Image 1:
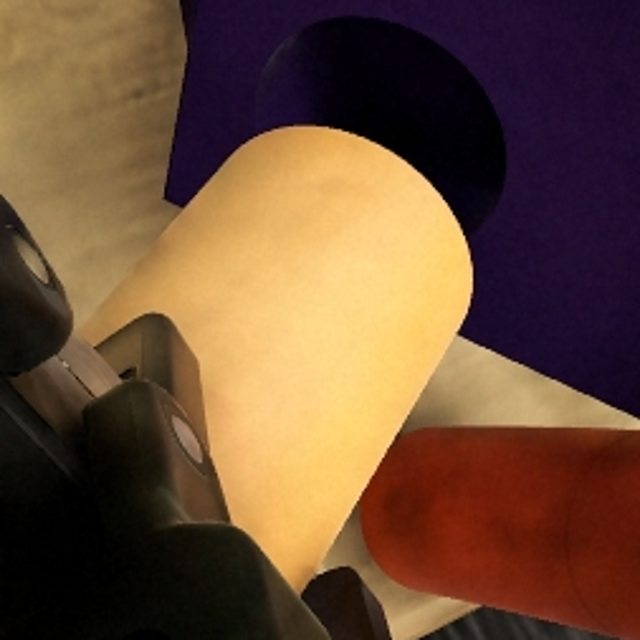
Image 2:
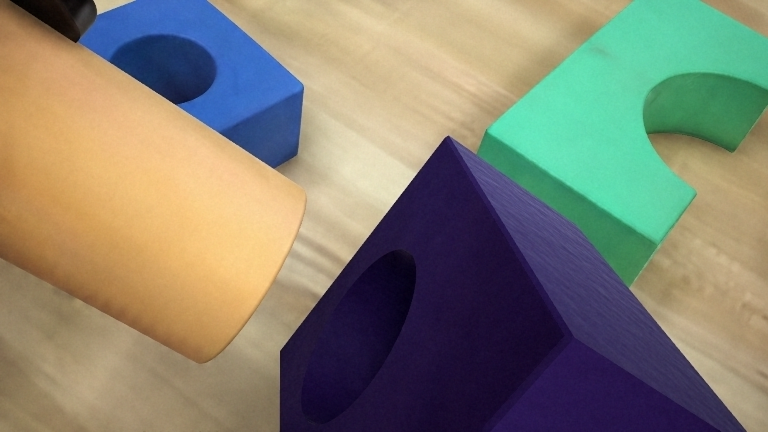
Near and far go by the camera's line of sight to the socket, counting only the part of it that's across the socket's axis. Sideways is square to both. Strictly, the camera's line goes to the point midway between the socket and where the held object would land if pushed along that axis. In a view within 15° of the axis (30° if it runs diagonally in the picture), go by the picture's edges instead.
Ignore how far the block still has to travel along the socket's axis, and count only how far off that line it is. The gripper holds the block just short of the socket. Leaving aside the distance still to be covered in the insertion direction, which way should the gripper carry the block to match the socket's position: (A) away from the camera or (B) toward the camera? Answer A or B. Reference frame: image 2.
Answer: A
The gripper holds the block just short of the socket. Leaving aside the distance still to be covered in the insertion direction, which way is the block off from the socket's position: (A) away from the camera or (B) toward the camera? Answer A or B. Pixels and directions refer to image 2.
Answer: B
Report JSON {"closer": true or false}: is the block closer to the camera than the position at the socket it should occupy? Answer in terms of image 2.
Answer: {"closer": true}
